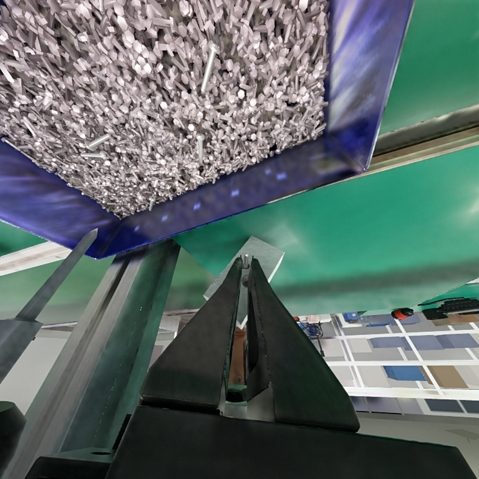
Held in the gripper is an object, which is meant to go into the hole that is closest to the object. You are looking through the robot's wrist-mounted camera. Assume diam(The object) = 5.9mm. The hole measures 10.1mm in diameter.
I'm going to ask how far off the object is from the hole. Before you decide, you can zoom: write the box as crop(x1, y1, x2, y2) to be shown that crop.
crop(200, 210, 300, 310)
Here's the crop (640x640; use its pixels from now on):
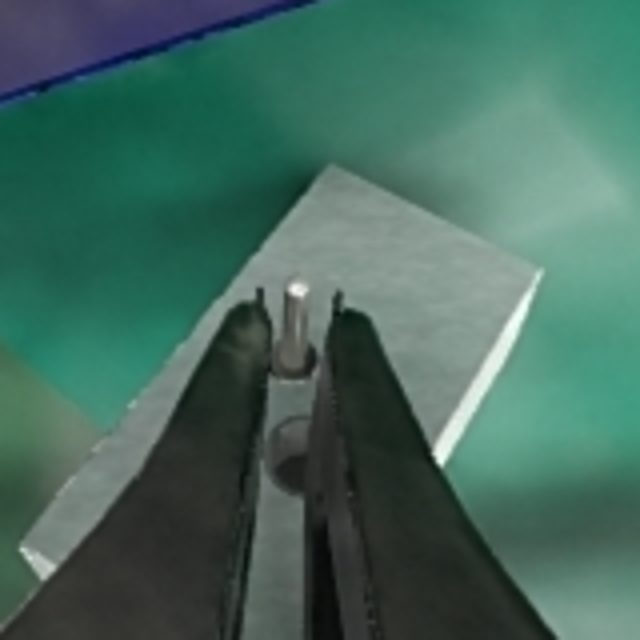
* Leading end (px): (292, 366)
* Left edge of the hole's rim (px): (268, 452)
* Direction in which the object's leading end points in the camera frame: [0.01, 0.60, 0.80]
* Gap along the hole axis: 22.0 mm
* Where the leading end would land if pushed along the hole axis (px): (290, 440)
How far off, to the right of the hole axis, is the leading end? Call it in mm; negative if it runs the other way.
-2.3
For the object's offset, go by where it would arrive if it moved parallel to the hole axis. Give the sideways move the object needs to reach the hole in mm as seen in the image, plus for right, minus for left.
+2.3 mm
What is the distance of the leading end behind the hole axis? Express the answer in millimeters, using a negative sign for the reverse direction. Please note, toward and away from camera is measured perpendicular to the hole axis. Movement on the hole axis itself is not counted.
1.9
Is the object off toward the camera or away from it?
away
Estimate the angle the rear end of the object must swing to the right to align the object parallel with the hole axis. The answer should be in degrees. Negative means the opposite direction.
-1
